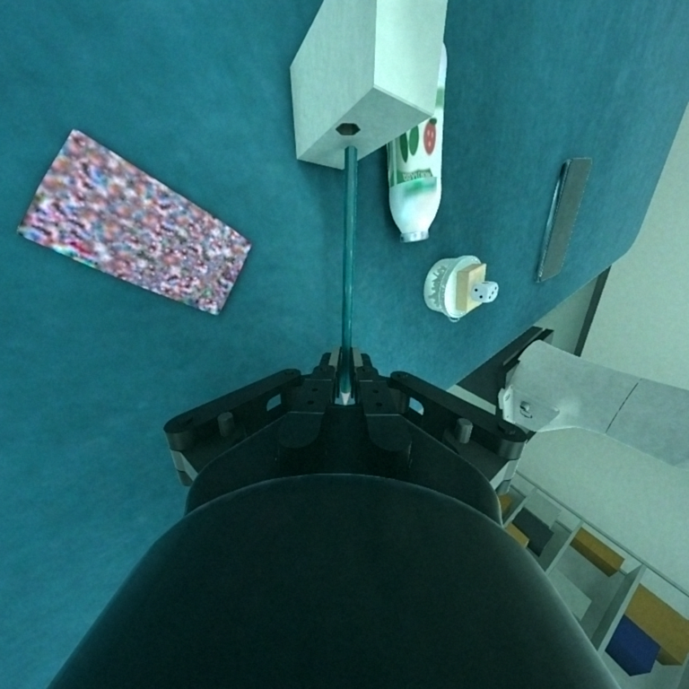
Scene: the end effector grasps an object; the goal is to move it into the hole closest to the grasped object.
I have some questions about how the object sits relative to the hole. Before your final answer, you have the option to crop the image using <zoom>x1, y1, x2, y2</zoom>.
<zoom>310, 110, 410, 210</zoom>
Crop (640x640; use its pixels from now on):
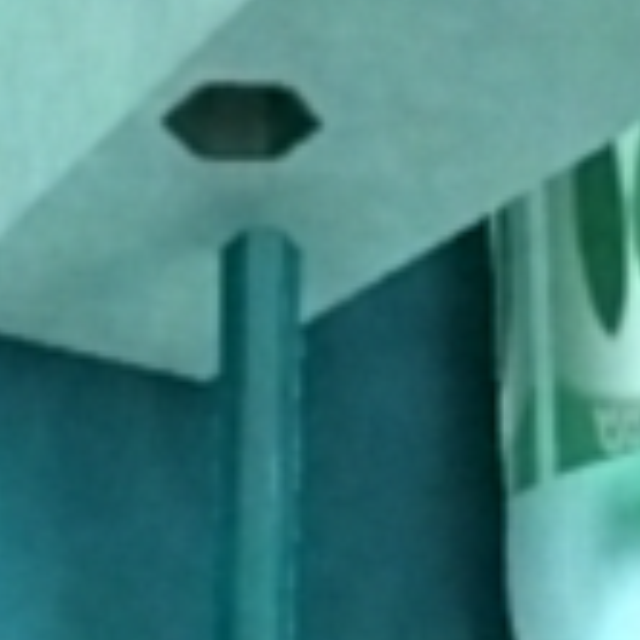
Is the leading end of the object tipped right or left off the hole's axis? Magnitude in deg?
right, 1°
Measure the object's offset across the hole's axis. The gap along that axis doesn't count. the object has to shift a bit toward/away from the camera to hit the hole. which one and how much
toward, 12 mm
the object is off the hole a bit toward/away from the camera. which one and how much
away, 12 mm
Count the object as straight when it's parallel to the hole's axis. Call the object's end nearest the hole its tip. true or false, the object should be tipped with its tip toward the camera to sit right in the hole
true
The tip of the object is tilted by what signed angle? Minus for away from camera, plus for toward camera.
-5°
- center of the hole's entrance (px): (241, 123)
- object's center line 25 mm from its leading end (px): (254, 576)
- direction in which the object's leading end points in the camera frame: [0.02, -0.95, -0.31]
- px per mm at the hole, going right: 12.7
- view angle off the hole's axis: 67°
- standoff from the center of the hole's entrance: 3 mm
